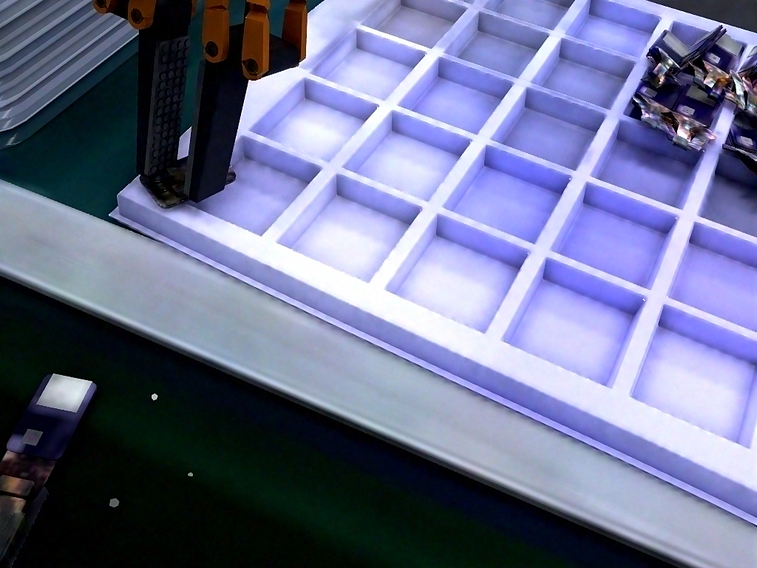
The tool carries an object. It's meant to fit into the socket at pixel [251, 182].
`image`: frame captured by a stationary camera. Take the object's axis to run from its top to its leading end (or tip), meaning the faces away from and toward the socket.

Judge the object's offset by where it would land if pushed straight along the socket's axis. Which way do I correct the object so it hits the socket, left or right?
right
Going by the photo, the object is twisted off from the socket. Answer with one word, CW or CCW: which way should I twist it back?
CCW
